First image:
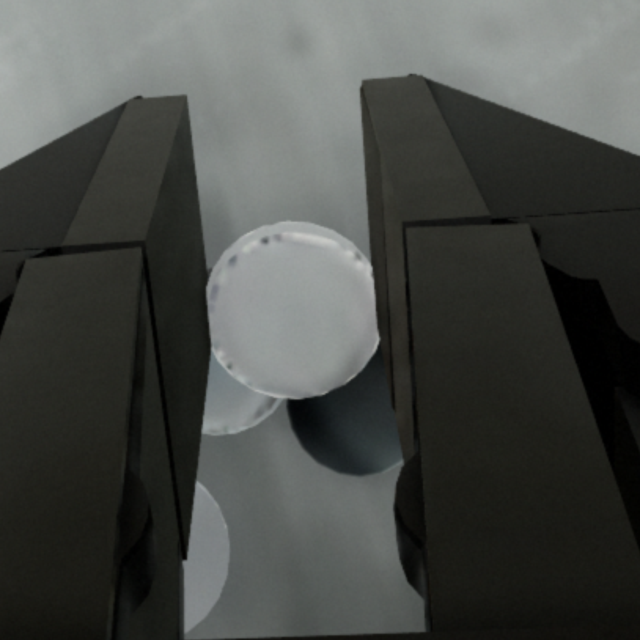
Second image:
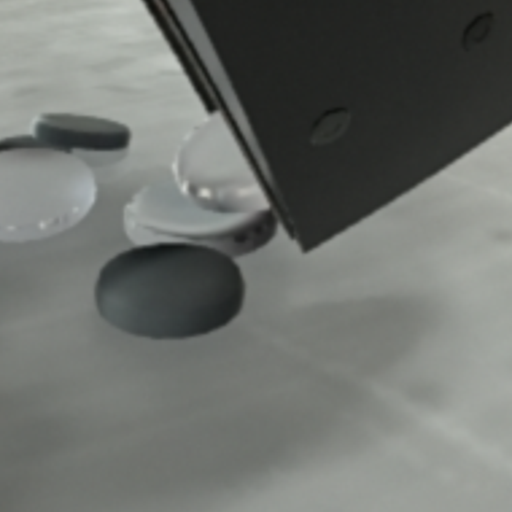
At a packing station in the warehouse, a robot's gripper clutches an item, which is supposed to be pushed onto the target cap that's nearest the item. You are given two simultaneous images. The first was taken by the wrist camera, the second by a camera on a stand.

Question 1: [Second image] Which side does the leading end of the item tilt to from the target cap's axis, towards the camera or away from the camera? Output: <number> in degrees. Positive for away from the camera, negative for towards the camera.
10
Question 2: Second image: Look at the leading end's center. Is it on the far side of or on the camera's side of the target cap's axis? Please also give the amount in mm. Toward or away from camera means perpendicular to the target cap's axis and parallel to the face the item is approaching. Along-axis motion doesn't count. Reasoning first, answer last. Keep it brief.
Leading end at [263, 156], target cap at [201, 203]
Gap along the axis ≈ 9.5 mm
Pushed straight on, it lands at [261, 235]
Its miss has a component of 32.7 px towards the camera
Scale that way ≈ 3.79 px/mm
Offset = 32.7 / 3.79 = 8.6 mm
Answer: camera's side, 8.6 mm
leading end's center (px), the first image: [292, 307]
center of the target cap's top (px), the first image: [214, 350]
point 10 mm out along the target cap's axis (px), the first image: [201, 357]
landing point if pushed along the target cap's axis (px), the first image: [298, 305]
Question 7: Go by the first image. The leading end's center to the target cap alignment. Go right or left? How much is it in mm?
left, 9.9 mm
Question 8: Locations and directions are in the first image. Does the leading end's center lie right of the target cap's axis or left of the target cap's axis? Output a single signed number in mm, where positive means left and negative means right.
-9.9
